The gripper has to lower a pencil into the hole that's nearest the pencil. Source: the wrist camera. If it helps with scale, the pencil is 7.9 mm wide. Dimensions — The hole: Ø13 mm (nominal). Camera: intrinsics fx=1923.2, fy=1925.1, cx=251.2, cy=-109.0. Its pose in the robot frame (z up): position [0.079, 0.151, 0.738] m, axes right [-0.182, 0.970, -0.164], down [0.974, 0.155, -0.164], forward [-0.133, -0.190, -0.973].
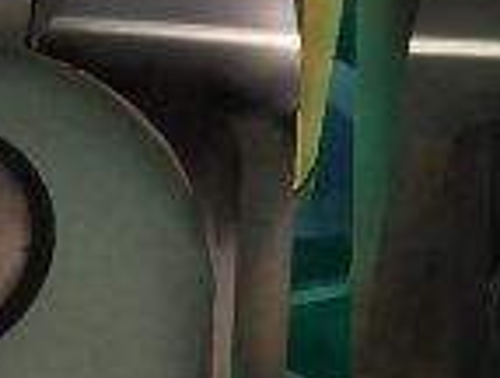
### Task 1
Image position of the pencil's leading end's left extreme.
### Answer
[238, 185]
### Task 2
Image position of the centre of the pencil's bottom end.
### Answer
[275, 186]
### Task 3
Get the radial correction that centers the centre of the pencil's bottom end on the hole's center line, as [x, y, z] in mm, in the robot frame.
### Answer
[-5.3, -4.4, 0.0]
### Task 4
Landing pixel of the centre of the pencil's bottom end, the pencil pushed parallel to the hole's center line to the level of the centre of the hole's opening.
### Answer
[336, 192]
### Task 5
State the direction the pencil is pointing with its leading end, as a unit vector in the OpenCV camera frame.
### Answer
[-0.01, 0.36, 0.93]
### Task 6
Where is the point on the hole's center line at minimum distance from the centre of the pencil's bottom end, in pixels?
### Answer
[244, 130]
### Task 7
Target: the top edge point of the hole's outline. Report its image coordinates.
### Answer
[310, 98]
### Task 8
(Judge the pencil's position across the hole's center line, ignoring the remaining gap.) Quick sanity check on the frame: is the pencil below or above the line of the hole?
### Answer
Below
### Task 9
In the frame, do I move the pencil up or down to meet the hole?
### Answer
up
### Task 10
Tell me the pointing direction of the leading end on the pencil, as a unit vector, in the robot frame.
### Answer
[0.22, -0.13, -0.97]
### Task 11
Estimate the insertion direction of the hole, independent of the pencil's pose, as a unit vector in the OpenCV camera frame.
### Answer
[0.16, 0.16, 0.97]
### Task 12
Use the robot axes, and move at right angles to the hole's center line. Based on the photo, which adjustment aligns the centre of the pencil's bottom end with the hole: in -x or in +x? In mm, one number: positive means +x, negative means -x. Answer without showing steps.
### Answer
-5.3
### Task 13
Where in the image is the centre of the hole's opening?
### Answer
[310, 147]
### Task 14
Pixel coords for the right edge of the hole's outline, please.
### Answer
[359, 146]
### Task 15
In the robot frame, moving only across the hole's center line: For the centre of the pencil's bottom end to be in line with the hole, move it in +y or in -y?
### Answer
-y
